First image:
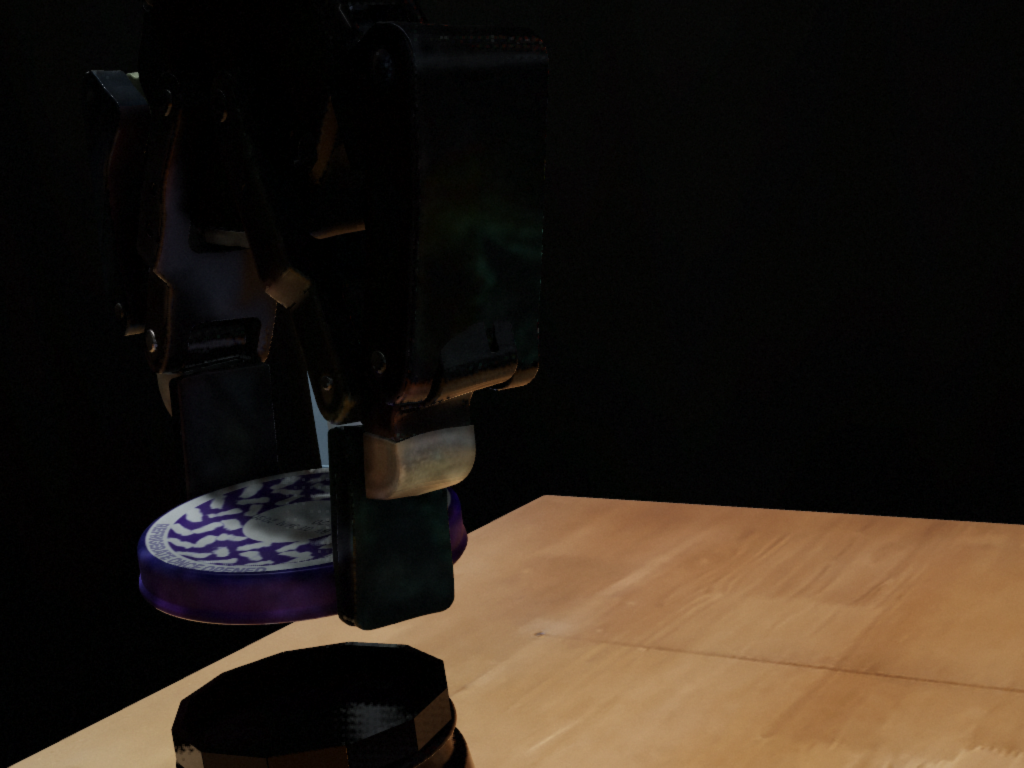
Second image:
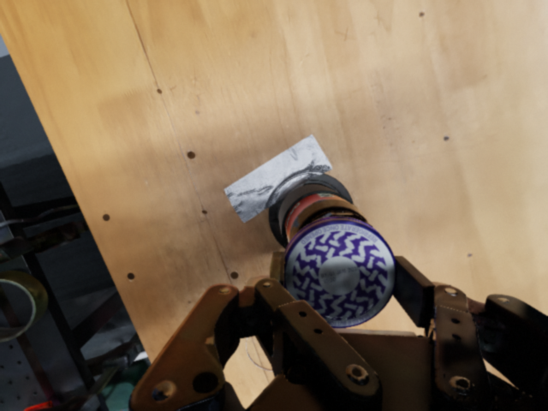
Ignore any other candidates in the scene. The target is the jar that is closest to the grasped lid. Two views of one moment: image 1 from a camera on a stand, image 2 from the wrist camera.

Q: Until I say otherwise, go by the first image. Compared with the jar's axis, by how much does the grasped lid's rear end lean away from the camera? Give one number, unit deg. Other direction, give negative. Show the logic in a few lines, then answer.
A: Leading end at (306, 558)
10 mm back along its center line: (299, 512)
If it were straight, that would be at (299, 511)
The difference has a component of 0.8 px nearer to the camera
At about 1.2 px/mm, that's 0.8 / 1.2 = 0.7 mm
Its rear end leans asin(0.7 / 10) = 4° that way, so its leading end points further from the camera
Final answer: -4

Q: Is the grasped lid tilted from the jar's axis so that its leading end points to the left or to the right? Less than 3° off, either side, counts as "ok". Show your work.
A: Leading end at (306, 558)
10 mm back along its center line: (299, 512)
If it were straight, that would be at (299, 511)
The difference has a component of 0.6 px to the right
At about 4.94 px/mm, that's 0.6 / 4.94 = 0.1 mm
Its rear end leans asin(0.1 / 10) = 1° that way, so its leading end points to the left
Final answer: ok

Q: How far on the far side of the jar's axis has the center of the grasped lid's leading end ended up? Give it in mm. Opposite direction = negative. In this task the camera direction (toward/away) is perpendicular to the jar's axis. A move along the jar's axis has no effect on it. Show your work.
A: The first image: leading end at (306, 558), jar at (311, 693)
The second image: leading end at (336, 270), jar at (340, 253)
Let g be the gap along the axis, d the offset away from the first image's camera, and s the offset to the right in the first image
s ≈ 3.1 mm
In the first image it looks 27.3 mm out along the axis: 0.93 g + 0.37 d = 27.3
In the second image it looks 6.5 mm out along the axis: 0.42 g + 0.81 d + 0.41 s = 6.5
Solving: g = 33.7 mm, d = -11.0 mm
Final answer: -11.0

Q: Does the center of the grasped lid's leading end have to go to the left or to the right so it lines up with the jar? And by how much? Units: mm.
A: Left, 3.1 mm
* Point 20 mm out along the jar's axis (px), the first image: (298, 607)
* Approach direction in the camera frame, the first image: [0.12, 0.98, 0.18]
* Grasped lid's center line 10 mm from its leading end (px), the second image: (339, 277)
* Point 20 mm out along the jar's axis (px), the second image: (348, 264)
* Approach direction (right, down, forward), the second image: [-0.01, -0.17, 0.98]
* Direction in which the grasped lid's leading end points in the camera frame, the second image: [0.05, -0.16, 0.99]
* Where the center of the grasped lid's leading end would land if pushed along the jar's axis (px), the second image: (325, 251)
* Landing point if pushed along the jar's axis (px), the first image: (329, 710)

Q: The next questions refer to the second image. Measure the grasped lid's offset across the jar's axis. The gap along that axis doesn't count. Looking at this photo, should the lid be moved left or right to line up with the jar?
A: It should be moved right.

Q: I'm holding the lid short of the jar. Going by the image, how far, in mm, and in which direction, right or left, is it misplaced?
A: 11.4 mm, left
